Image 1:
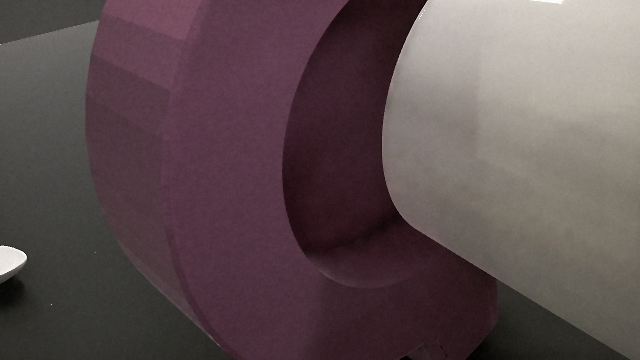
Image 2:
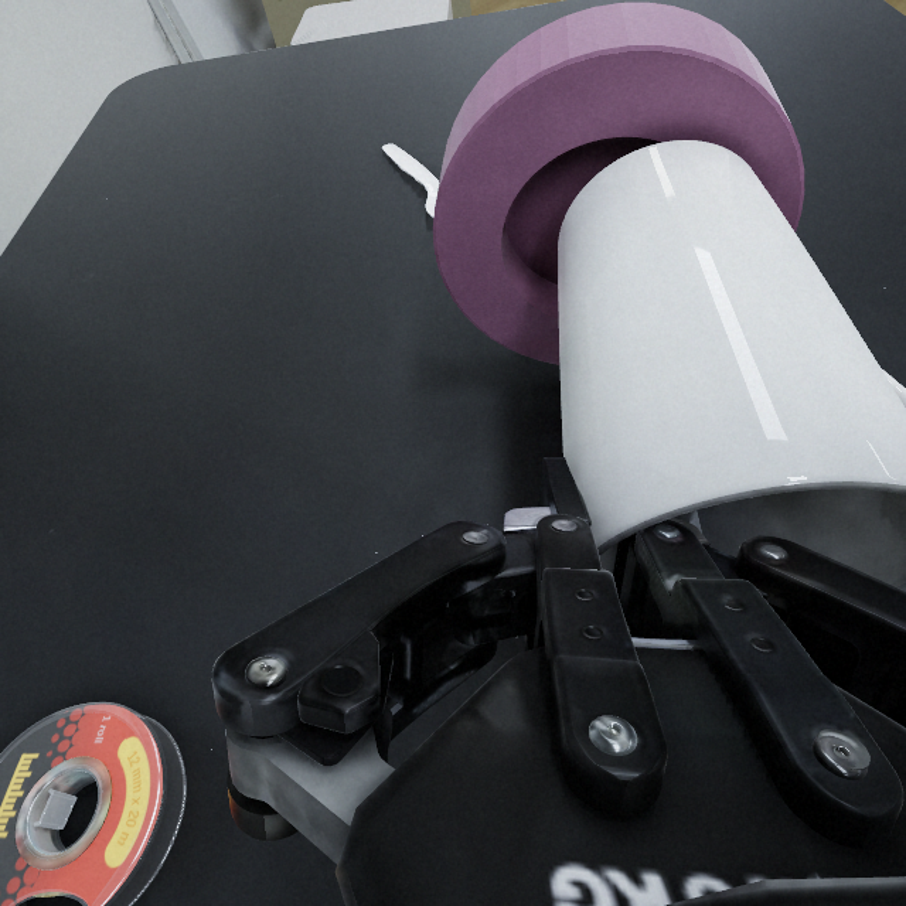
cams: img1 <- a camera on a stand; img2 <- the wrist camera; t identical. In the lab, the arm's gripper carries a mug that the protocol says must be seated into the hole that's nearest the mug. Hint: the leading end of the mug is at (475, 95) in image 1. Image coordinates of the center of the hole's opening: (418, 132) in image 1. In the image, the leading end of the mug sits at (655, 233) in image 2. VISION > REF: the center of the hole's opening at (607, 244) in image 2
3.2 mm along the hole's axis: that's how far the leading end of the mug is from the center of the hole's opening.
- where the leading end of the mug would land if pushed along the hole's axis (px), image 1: (465, 92)
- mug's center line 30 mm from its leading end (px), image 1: (597, 132)
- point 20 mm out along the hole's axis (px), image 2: (611, 278)
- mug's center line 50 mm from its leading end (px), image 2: (685, 336)
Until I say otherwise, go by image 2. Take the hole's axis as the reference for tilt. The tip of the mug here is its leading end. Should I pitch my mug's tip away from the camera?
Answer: Yes.
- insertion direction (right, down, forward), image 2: [0.08, -0.80, 0.59]
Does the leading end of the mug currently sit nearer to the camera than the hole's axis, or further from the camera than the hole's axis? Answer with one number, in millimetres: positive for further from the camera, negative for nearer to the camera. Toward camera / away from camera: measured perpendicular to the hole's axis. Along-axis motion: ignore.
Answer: -2
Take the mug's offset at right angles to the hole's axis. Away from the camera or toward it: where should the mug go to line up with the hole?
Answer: Away from it
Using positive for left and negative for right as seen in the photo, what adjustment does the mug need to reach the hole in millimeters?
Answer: +17 mm
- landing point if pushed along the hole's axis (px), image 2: (654, 228)
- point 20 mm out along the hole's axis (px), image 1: (489, 158)
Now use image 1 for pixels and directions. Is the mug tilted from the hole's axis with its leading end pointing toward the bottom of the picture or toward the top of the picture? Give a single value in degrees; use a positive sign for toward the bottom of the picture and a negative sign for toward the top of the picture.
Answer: -1
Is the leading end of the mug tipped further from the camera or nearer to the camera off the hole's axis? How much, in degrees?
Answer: nearer, 5°
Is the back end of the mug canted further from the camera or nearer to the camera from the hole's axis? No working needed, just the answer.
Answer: further
